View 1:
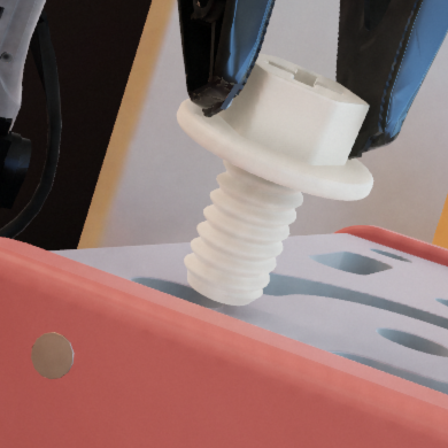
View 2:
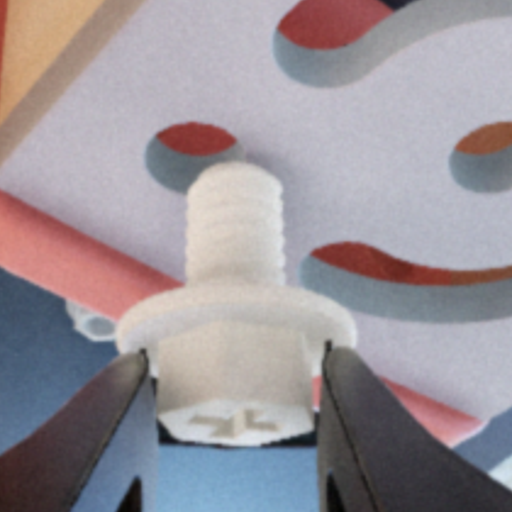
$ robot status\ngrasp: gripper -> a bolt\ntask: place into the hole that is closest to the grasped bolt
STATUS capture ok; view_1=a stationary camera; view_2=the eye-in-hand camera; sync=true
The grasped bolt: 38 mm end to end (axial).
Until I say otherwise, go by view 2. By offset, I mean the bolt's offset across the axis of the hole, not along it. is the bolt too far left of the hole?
no

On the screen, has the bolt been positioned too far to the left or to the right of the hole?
It has been positioned too far to the right.

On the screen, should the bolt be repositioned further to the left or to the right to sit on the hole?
It should be repositioned further to the left.

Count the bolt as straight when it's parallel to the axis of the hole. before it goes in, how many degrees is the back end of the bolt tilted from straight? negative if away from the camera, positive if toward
-12.0°

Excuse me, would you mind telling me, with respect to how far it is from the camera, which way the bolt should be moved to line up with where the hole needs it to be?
Nearer the camera

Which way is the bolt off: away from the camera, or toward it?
away
